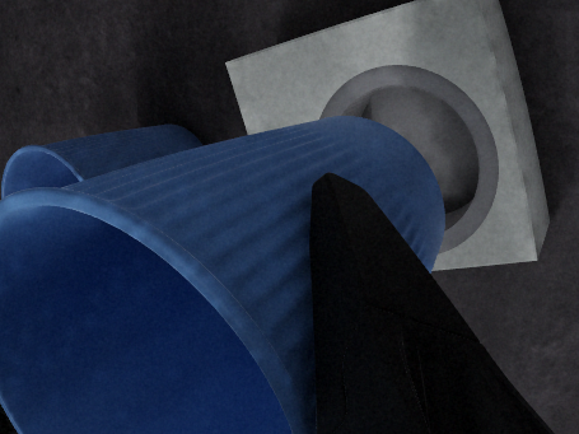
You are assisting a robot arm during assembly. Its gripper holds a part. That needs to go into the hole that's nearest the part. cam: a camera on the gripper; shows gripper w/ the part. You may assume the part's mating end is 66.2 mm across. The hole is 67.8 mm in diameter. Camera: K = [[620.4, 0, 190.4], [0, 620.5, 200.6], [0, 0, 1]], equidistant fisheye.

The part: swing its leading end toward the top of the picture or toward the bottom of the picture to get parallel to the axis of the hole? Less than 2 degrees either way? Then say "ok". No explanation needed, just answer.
ok
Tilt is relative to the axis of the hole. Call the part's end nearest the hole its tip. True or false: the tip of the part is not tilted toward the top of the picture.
False
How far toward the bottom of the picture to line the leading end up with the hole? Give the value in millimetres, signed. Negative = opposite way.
+9.4
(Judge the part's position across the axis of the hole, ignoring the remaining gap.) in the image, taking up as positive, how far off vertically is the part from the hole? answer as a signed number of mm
+9.4 mm
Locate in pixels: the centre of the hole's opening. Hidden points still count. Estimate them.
[401, 164]
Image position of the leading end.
[355, 207]
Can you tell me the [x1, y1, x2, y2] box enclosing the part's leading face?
[273, 115, 445, 292]
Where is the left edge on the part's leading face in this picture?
[273, 186]
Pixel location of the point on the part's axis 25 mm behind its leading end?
[319, 239]
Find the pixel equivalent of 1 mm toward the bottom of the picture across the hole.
2.3
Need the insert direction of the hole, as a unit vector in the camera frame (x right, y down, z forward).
[0.60, -0.31, 0.73]
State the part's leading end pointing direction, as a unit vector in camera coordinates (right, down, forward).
[0.60, -0.33, 0.72]
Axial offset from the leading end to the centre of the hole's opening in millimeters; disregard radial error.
77.1 mm
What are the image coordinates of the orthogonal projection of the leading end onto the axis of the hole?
[323, 227]
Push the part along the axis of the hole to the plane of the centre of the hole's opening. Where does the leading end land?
[426, 148]
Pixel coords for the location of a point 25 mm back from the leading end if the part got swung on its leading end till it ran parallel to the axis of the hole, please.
[319, 237]
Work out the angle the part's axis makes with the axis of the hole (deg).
2
